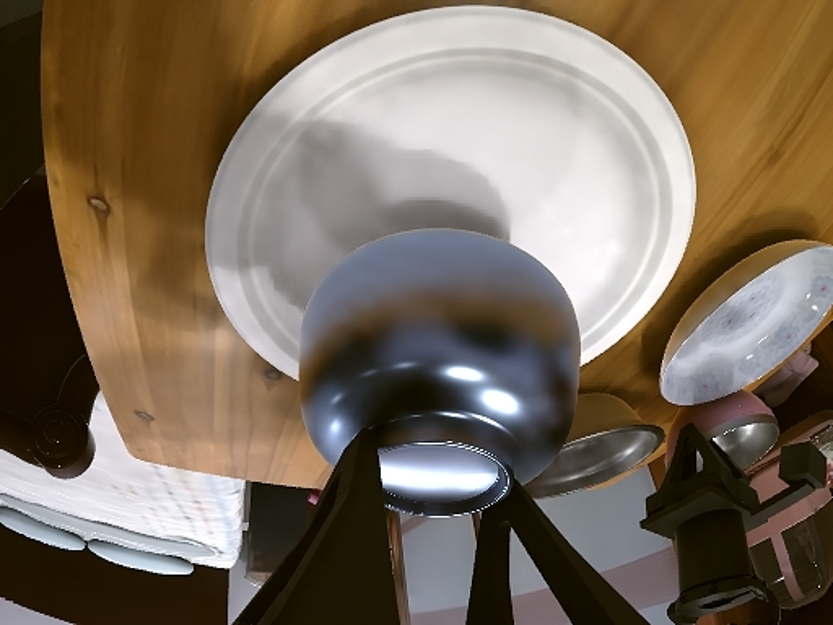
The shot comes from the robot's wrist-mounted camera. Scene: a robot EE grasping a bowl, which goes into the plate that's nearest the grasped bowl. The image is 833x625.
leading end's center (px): (439, 354)
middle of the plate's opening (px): (471, 282)
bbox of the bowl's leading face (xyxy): [303, 226, 577, 436]
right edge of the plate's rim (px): (670, 239)
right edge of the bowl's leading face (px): (578, 335)
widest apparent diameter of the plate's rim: 439 px
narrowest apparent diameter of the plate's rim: 343 px
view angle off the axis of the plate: 46°
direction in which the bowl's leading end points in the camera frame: [0.07, -0.61, 0.79]
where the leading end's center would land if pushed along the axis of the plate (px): (429, 295)
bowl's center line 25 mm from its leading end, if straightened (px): (448, 408)

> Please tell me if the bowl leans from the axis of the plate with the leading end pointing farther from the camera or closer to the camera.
farther

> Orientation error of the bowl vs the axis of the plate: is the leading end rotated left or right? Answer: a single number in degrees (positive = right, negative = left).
7

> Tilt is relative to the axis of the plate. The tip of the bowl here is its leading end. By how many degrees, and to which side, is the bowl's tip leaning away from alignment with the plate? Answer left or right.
7 degrees, right
